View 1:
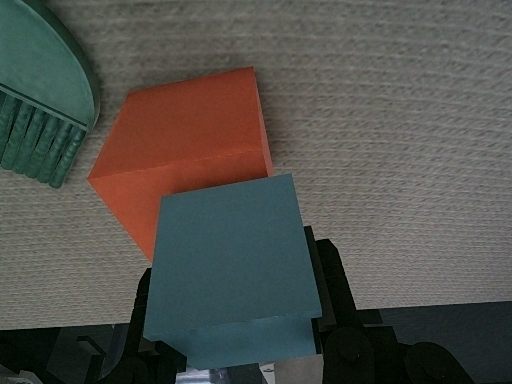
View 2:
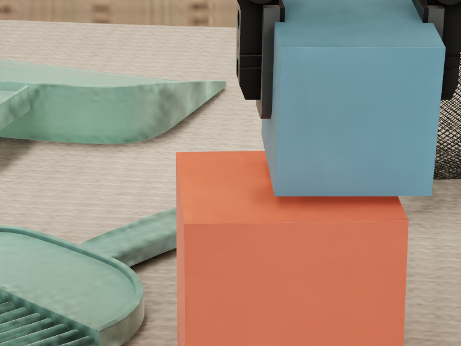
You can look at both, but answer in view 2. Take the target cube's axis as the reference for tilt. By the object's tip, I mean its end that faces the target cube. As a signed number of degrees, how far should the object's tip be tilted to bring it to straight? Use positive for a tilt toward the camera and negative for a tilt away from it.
+5°
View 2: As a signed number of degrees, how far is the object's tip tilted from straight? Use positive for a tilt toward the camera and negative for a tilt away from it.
-5°
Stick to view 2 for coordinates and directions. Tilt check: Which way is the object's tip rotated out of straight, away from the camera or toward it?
The tip is rotated 5° away from the camera.
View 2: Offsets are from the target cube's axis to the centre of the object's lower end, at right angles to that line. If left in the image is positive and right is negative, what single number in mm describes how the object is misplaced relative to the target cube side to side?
-19 mm
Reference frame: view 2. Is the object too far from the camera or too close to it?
Too far from the camera, by 4 mm.
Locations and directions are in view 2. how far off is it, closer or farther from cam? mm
farther, 4 mm
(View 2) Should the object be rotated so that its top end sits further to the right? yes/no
no
